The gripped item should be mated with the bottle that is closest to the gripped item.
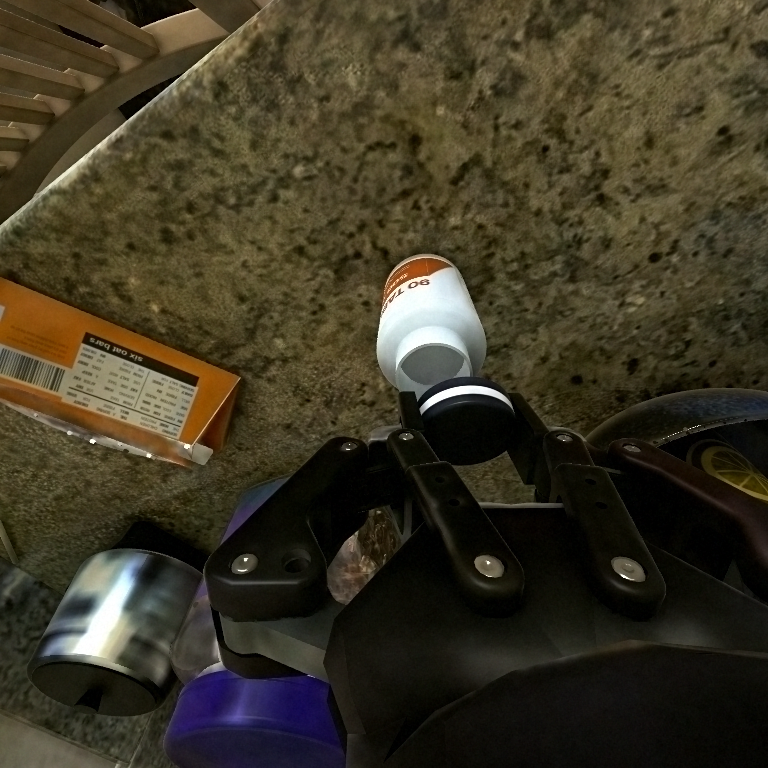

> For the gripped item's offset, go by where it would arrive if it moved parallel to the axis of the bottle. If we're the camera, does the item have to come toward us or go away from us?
toward us

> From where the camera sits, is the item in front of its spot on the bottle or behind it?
behind

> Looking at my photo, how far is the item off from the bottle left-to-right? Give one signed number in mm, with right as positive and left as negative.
+9.2 mm

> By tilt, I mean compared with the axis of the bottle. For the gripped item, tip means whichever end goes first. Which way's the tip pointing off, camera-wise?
Toward the camera.

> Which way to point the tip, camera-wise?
Away from the camera.
